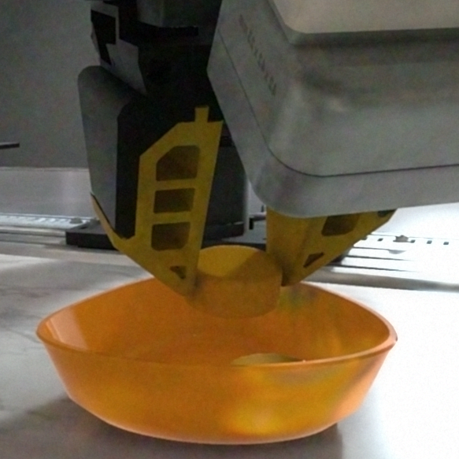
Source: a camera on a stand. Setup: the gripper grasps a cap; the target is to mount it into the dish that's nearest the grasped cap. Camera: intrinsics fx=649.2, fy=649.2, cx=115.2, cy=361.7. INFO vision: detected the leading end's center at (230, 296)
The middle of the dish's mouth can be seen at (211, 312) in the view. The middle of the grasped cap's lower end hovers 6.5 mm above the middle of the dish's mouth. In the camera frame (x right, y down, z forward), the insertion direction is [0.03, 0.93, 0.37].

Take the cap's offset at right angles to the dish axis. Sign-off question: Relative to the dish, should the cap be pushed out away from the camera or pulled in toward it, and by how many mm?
Out away from the camera, 4.2 mm

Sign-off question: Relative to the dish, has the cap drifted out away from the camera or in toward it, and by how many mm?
In toward the camera, 4.2 mm

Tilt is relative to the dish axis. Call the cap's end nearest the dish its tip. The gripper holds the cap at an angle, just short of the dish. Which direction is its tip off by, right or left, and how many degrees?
Left, 2 degrees

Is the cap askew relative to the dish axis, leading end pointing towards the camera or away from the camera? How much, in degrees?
Away, 10°

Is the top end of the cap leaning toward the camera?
Yes
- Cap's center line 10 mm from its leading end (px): (233, 268)
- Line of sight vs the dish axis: 73°
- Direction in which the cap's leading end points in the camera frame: [0.02, 0.85, 0.53]
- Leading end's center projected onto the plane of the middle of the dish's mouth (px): (230, 316)
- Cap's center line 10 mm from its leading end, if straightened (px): (232, 266)
